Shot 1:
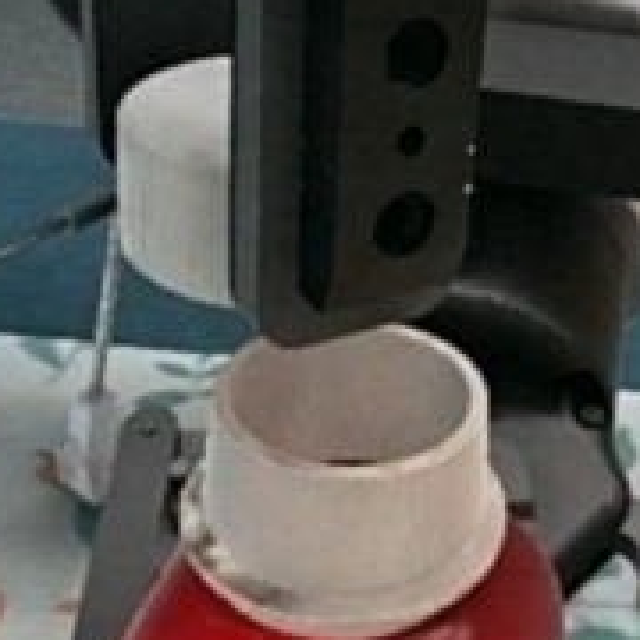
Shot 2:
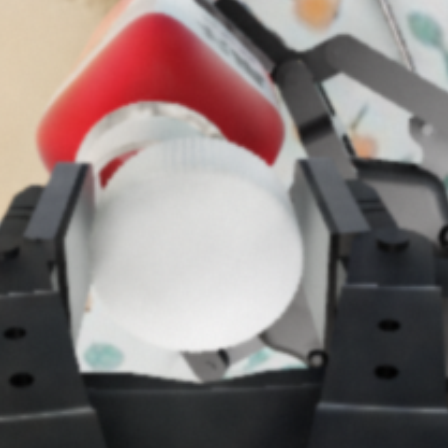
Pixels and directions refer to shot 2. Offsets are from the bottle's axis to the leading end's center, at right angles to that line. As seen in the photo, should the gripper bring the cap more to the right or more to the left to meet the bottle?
It should bring it more to the left.
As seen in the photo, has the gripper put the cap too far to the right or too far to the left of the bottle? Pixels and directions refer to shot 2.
It has put it too far to the right.
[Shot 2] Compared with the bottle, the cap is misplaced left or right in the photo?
Right
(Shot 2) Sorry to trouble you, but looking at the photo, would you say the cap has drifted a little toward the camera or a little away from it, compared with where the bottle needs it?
toward
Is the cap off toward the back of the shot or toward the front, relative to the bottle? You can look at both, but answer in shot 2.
Toward the front
